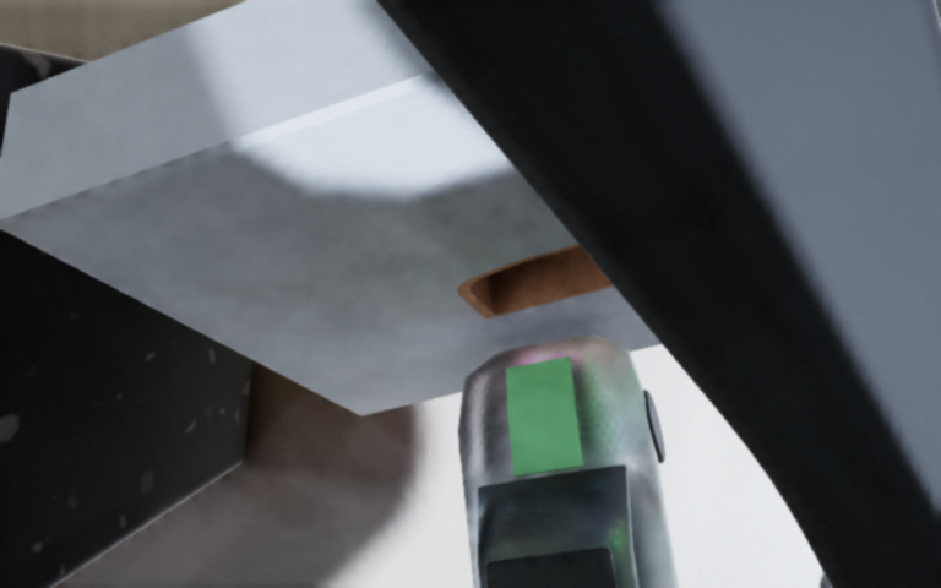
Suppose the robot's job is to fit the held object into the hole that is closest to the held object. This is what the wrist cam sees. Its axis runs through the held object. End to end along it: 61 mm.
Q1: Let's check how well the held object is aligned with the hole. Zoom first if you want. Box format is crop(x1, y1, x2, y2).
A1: crop(300, 118, 770, 588)
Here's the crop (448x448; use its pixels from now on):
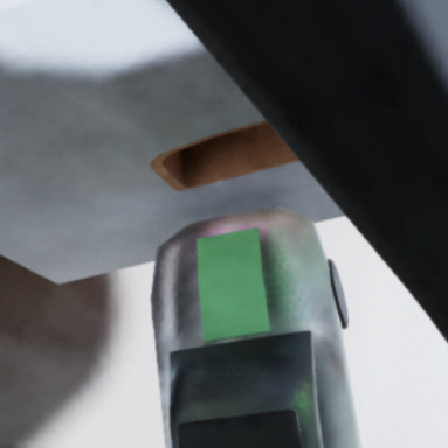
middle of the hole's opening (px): x=263, y=147
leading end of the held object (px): x=233, y=219
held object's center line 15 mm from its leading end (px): x=247, y=325
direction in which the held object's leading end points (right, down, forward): [-0.08, -0.89, 0.45]
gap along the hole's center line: 4.8 mm
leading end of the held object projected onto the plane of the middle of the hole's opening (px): x=227, y=188
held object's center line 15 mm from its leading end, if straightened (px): x=254, y=325

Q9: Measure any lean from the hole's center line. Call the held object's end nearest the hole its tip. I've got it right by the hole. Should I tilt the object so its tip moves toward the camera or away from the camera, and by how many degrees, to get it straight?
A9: Tip toward the camera, 2°

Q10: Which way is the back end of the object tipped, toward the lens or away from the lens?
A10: Toward the lens

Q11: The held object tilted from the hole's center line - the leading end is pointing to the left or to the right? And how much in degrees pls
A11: 3° right

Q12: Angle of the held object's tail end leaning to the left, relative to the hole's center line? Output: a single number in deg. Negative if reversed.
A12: 3

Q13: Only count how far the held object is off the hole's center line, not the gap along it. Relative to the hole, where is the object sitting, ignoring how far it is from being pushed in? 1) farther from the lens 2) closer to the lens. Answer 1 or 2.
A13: 1

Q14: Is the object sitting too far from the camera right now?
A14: Yes
